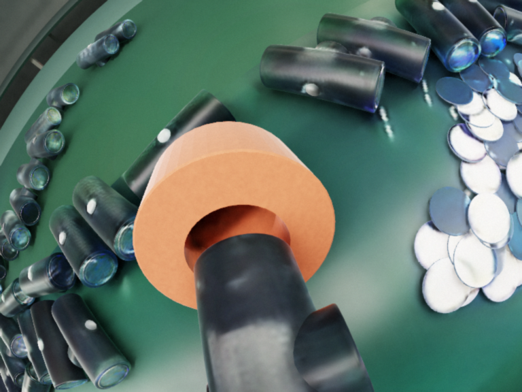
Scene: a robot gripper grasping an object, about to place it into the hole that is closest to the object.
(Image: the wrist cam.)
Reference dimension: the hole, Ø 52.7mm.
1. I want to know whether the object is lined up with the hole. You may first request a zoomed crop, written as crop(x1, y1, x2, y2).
crop(130, 142, 380, 392)
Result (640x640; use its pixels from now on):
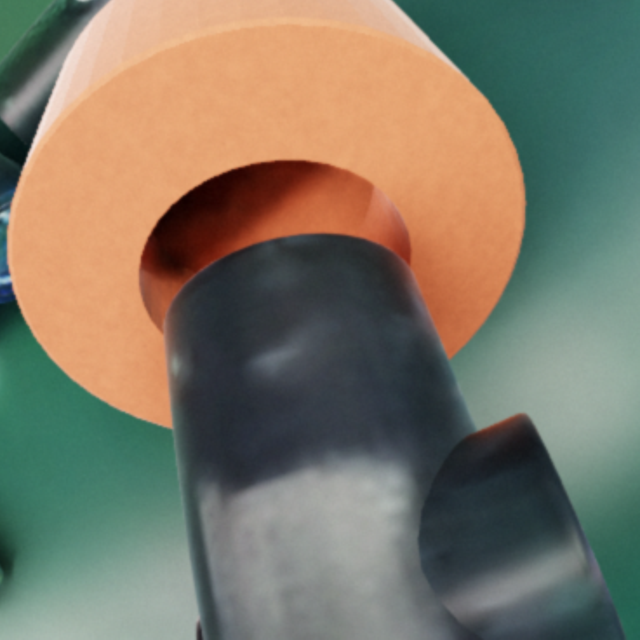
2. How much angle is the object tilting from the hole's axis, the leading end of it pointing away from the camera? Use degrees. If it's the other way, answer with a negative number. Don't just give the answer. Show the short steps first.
If it were straight, the object would be seen about 45° from end-on
It's seen about 55° from end-on
Its rear end leans 55 - 45 = 10° further from the camera, so its leading end points nearer to the camera
Answer: -10
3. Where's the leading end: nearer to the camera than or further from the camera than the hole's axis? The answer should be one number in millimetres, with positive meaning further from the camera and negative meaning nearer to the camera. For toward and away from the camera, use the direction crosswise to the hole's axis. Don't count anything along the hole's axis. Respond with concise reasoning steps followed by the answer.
Leading end at (291,315), hole at (278,279)
Gap along the axis ≈ 7.7 mm
Pushed straight in, it lands at (285,288)
Its miss has a component of 9.8 px further from the camera
Scale that way ≈ 3.86 px/mm
Offset = 9.8 / 3.86 = 2.5 mm
Answer: 2.5
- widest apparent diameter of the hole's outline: 274 px
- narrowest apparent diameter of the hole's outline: 207 px
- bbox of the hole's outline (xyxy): [138, 160, 411, 371]
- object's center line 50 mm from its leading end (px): (360,579)
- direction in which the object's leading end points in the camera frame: [-0.23, -0.62, 0.75]
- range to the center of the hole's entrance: 12.7 cm
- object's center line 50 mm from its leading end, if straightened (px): (354,562)
